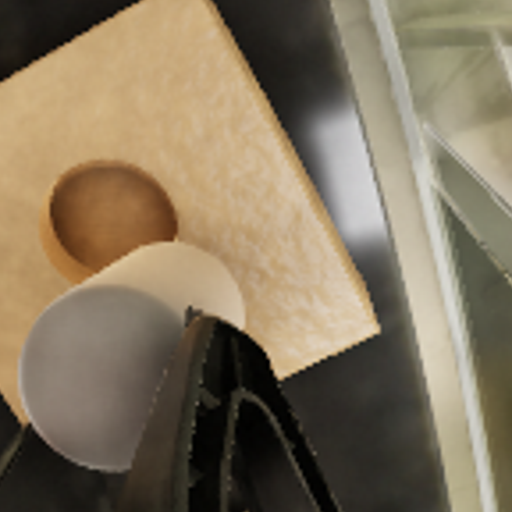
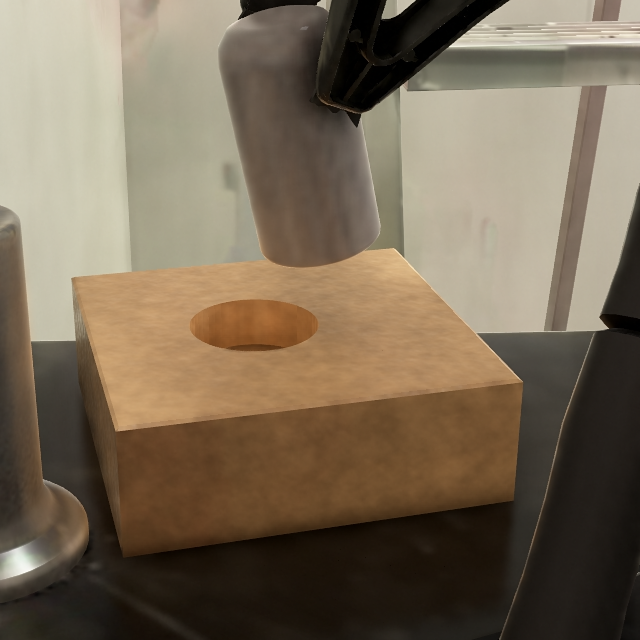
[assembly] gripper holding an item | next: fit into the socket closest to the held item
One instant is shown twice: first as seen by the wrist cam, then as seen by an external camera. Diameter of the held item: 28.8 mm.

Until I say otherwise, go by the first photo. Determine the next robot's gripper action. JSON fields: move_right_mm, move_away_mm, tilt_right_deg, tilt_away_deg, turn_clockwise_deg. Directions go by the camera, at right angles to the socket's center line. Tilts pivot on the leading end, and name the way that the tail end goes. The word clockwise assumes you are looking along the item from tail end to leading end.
{"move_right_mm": -18.2, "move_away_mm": -7.0, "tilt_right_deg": 10, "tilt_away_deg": 7, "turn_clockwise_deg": 0}
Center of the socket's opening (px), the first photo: [107, 228]
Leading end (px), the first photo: [173, 312]
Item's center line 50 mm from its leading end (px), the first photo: [106, 383]
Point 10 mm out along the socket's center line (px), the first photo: [100, 242]
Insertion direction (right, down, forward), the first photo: [0.14, -0.27, 0.95]
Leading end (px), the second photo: [321, 242]
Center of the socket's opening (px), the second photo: [254, 324]
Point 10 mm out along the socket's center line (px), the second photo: [253, 284]
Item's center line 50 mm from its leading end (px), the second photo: [279, 37]
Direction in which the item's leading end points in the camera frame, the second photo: [0.18, 0.87, 0.46]
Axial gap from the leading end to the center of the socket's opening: 16 mm
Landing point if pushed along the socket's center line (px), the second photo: [320, 304]
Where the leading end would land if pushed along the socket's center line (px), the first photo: [178, 284]
